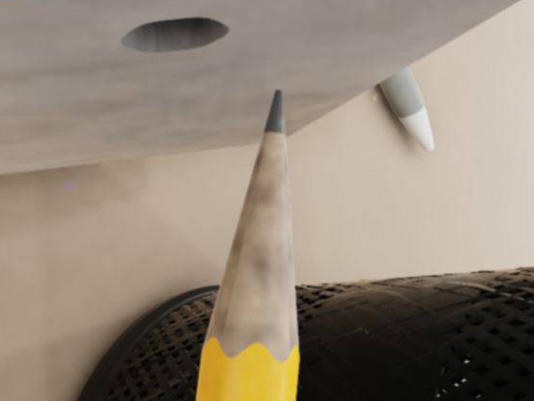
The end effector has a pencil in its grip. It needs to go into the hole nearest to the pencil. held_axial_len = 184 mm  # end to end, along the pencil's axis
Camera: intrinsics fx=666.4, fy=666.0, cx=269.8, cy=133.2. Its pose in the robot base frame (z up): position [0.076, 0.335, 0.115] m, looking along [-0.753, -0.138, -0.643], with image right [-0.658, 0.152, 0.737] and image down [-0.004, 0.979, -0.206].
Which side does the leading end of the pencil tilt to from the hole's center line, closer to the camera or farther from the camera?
farther

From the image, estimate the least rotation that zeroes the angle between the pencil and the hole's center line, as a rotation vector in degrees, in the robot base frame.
[7, 0, 14]

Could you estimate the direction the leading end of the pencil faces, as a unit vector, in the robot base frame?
[-0.24, -0.96, 0.13]

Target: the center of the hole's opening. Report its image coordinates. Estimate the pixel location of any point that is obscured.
(175, 36)

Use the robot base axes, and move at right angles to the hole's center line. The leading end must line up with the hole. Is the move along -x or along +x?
+x

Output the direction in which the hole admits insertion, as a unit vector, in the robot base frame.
[0.00, -1.00, 0.00]

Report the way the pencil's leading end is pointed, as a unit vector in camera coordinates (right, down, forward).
[0.10, -0.97, 0.23]

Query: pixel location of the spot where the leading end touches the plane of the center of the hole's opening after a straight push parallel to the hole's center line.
(272, 46)

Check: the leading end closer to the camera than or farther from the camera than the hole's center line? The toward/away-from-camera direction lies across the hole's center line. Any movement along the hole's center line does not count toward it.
farther

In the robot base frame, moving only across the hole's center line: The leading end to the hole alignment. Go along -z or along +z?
-z

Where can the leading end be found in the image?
(279, 89)

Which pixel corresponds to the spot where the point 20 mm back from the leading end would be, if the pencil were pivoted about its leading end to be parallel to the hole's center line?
(319, 341)
